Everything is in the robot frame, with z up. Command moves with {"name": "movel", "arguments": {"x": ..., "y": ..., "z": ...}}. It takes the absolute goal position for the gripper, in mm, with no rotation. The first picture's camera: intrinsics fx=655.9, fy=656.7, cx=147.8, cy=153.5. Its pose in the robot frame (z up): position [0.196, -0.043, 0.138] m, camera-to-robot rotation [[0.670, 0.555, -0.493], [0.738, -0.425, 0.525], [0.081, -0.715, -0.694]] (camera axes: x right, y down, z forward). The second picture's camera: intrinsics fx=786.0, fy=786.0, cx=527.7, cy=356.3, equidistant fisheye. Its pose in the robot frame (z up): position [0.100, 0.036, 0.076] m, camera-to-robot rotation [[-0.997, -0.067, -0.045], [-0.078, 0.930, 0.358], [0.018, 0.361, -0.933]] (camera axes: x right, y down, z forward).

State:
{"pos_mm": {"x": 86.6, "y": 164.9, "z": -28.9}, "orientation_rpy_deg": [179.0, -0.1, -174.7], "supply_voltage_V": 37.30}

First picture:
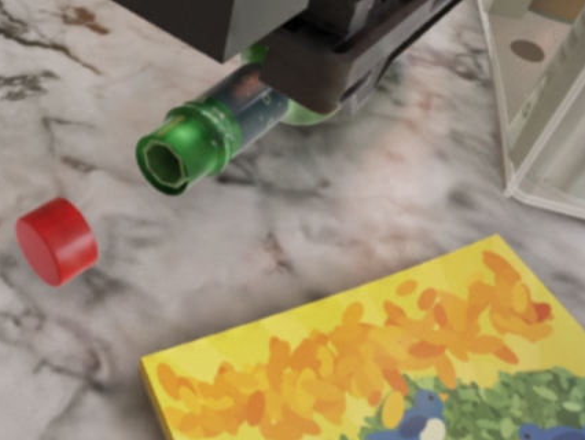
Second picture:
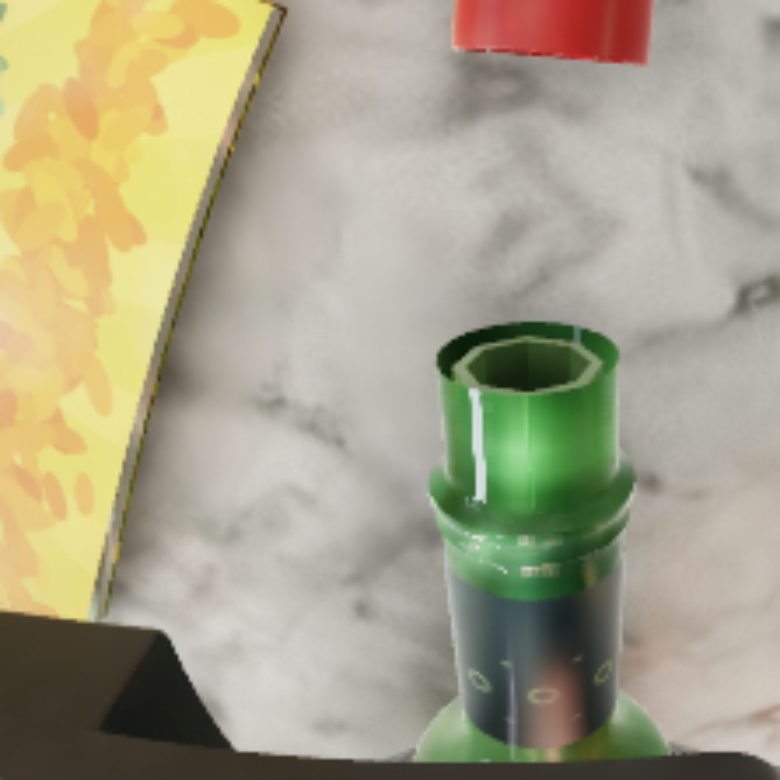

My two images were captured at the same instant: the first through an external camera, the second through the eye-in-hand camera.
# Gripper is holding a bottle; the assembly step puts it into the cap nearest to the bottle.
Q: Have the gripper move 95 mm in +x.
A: {"name": "movel", "arguments": {"x": 181.6, "y": 164.9, "z": -28.9}}

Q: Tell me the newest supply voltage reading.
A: 37.30 V

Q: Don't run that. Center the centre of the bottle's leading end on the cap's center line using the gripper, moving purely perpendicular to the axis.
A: {"name": "movel", "arguments": {"x": 86.6, "y": 164.9, "z": -34.8}}
